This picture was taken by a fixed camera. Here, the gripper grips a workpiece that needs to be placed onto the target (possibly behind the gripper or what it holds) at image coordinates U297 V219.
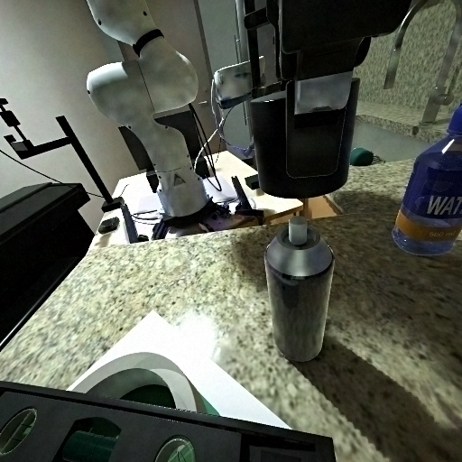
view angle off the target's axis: 56°
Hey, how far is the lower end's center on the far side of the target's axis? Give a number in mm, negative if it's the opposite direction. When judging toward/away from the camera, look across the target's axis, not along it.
+5.3
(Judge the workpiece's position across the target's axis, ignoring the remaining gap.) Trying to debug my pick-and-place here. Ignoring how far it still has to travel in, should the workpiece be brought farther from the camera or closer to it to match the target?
Closer
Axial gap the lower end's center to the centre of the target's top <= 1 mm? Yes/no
no
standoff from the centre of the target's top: 26.7 mm
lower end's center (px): (300, 179)
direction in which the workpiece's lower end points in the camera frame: [0.19, 0.80, 0.56]
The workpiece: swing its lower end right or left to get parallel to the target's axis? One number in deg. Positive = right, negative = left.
-1
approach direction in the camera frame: [0.18, 0.80, 0.57]
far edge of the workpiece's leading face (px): (300, 165)
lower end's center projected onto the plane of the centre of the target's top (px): (300, 215)
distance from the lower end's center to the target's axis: 5.5 mm
